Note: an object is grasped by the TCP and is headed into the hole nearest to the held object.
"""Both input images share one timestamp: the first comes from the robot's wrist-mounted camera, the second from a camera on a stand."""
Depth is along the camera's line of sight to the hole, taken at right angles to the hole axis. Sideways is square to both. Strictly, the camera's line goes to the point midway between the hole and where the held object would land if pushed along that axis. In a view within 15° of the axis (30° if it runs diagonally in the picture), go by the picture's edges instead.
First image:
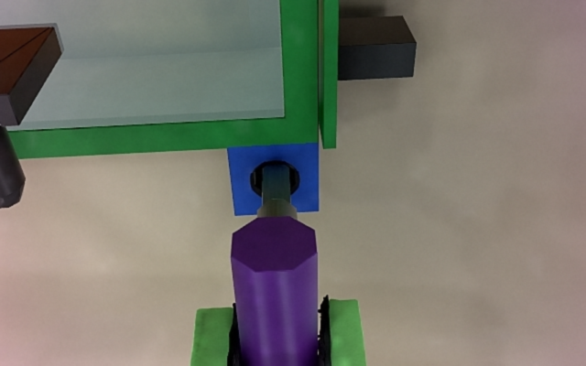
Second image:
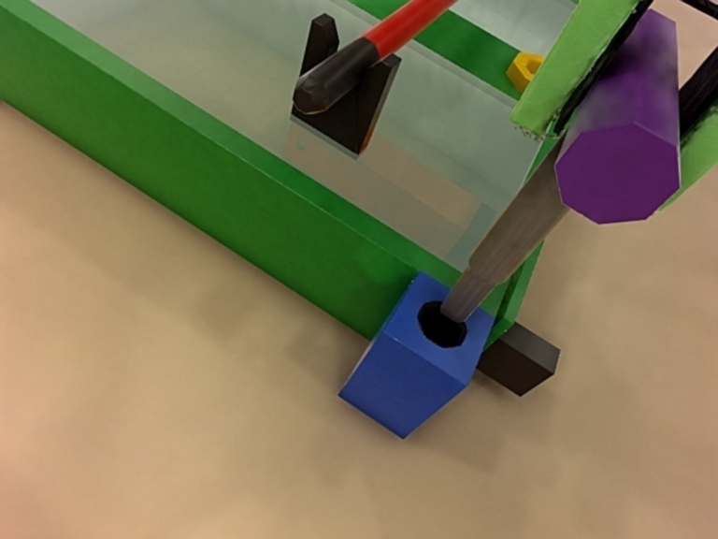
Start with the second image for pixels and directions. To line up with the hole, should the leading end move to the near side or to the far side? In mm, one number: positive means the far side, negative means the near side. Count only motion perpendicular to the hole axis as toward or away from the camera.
-4.4

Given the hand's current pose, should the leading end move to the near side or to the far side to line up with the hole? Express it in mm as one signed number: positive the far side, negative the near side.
-4.4

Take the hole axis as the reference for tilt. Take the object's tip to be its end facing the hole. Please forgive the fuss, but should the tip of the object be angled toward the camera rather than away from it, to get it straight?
No
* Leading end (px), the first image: (276, 172)
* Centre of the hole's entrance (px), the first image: (274, 180)
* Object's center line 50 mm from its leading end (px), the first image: (279, 286)
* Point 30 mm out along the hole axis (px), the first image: (277, 245)
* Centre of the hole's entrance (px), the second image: (442, 323)
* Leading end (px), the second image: (451, 311)
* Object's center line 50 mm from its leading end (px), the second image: (552, 189)
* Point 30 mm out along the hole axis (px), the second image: (493, 265)
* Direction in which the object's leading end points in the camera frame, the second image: [-0.31, 0.61, 0.73]
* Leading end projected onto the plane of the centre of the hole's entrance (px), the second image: (449, 314)
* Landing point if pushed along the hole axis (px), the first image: (275, 169)
